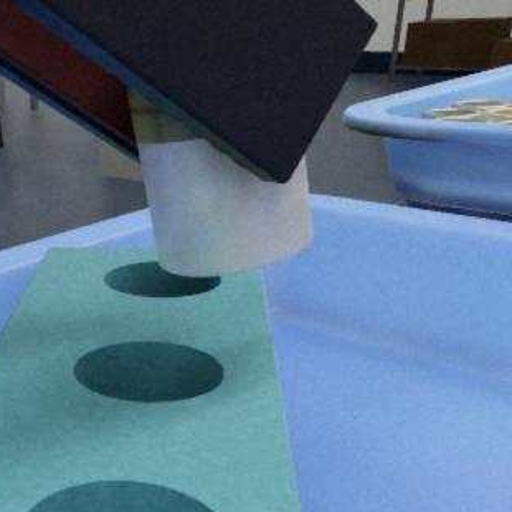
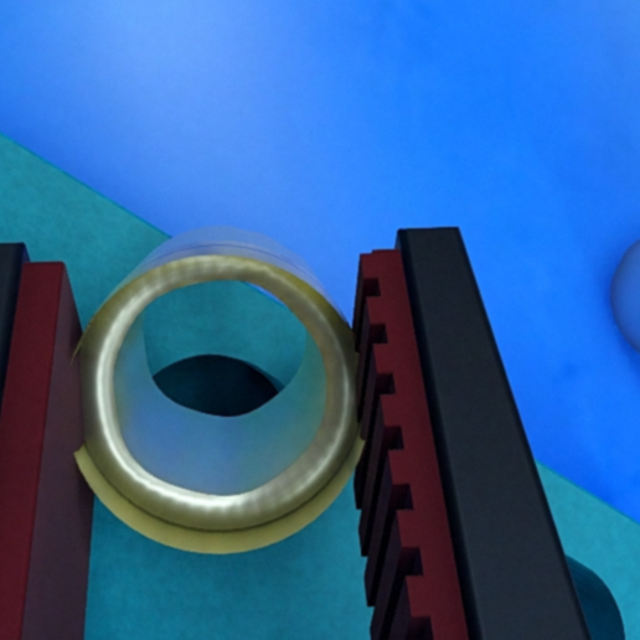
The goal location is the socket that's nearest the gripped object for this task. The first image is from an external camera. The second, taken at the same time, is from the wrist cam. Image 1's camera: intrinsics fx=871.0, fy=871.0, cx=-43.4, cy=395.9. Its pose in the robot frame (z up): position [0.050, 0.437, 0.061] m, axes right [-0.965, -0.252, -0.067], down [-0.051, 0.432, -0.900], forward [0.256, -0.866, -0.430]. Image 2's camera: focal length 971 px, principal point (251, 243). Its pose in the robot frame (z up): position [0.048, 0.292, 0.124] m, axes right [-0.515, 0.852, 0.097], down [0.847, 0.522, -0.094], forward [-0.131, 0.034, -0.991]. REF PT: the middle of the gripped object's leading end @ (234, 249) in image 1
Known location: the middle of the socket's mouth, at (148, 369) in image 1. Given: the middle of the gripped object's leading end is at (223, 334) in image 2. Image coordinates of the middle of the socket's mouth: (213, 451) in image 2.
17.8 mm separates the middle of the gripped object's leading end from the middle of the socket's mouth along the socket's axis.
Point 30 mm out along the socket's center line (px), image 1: (153, 182)
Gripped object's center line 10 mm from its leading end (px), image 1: (225, 187)
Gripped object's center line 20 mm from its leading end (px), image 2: (220, 376)
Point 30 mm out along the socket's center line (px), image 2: (232, 490)
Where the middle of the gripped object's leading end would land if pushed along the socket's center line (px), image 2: (214, 334)
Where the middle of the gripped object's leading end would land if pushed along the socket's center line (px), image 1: (227, 354)
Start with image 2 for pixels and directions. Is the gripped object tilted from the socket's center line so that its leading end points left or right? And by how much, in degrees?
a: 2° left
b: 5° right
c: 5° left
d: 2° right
b
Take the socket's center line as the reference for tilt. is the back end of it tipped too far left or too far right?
left
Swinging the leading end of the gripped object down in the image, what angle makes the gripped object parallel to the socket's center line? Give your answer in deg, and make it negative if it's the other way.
+10
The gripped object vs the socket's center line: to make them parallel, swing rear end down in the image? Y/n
No
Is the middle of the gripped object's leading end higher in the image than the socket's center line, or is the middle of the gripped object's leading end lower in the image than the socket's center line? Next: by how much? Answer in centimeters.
1.44 cm higher
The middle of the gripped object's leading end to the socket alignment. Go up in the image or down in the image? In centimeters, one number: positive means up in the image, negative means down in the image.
-1.44
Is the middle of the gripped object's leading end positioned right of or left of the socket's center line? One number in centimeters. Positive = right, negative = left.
0.00
